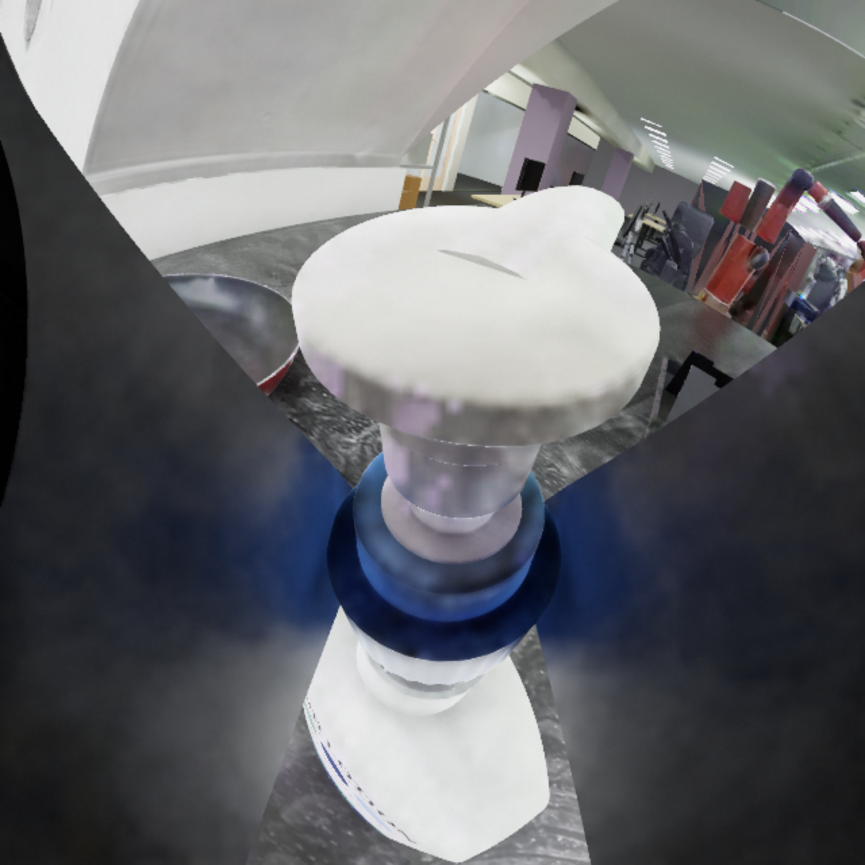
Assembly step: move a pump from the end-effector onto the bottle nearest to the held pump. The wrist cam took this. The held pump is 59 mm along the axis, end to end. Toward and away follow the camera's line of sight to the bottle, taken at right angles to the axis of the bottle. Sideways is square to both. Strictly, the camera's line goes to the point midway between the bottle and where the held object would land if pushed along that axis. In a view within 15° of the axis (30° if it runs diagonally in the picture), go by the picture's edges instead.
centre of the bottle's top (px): [429, 636]
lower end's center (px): [439, 597]
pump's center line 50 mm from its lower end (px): [470, 359]
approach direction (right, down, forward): [-0.22, 0.75, 0.63]
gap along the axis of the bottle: 15.6 mm
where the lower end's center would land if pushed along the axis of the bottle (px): [420, 633]

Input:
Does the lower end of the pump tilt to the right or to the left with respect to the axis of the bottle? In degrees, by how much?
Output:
right, 6 degrees

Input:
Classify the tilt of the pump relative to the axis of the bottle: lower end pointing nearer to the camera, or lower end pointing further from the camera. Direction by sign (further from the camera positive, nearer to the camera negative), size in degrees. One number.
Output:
13
